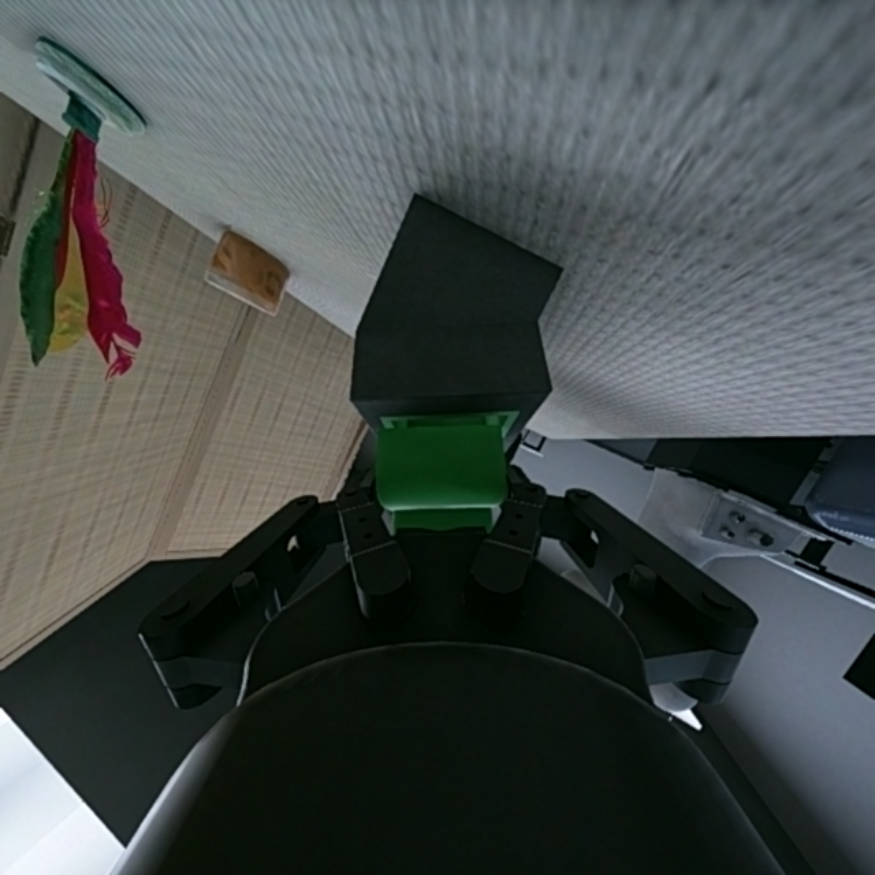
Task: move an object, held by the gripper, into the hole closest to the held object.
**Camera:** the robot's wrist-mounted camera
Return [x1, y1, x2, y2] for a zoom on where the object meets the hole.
[310, 320, 560, 570]
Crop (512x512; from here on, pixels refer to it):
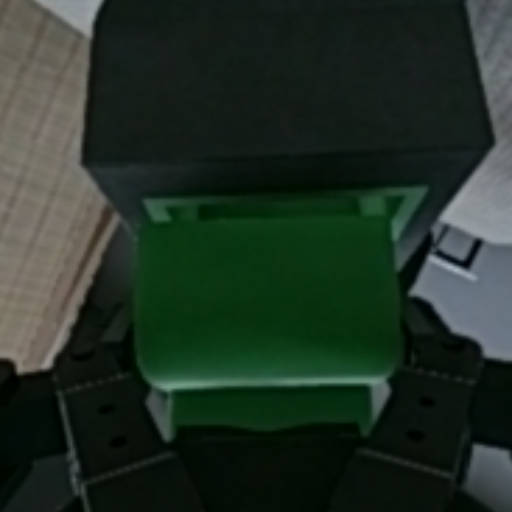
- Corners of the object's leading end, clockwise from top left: (135,221), (391,213), (355,283), (180,288)
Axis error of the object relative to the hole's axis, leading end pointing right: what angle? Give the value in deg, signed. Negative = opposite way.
1
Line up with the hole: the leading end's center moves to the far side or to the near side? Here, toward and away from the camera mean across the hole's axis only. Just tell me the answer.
Far side
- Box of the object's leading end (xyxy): [135, 213, 391, 288]
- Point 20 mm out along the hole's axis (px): (286,302)
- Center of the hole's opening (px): (282,241)
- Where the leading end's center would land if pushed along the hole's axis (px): (264,233)
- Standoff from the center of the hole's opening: 8 mm
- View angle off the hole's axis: 70°
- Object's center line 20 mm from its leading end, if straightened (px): (268,324)
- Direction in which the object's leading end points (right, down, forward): [-0.02, -0.94, 0.35]
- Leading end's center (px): (265,258)
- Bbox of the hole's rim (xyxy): [162, 195, 406, 273]
